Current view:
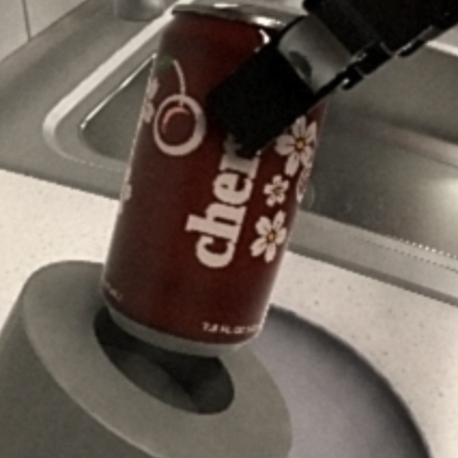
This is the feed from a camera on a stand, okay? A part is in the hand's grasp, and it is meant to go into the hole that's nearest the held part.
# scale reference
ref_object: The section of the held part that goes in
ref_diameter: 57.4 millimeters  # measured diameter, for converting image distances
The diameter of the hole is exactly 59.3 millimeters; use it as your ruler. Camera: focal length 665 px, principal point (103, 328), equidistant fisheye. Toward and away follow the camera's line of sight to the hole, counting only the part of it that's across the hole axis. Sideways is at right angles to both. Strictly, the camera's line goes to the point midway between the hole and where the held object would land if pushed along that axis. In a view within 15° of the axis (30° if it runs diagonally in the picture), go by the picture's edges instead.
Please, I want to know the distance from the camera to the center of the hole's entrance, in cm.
24.2 cm
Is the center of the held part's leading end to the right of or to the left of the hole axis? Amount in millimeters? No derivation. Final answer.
Left, 3 mm
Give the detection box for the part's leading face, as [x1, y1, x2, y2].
[108, 301, 239, 358]
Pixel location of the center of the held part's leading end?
(174, 327)
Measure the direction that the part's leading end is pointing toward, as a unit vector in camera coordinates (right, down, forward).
[-0.23, 0.91, 0.35]
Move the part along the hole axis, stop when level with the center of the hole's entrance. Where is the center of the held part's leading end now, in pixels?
(155, 356)
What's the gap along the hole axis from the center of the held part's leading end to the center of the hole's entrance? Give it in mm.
14 mm
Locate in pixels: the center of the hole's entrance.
(166, 355)
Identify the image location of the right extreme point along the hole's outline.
(232, 401)
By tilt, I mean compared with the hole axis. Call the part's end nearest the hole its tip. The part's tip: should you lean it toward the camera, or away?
away
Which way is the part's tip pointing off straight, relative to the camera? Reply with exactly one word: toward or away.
toward
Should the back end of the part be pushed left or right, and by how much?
Right, 17°
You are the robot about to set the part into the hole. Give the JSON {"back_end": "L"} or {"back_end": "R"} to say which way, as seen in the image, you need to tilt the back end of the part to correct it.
{"back_end": "R"}
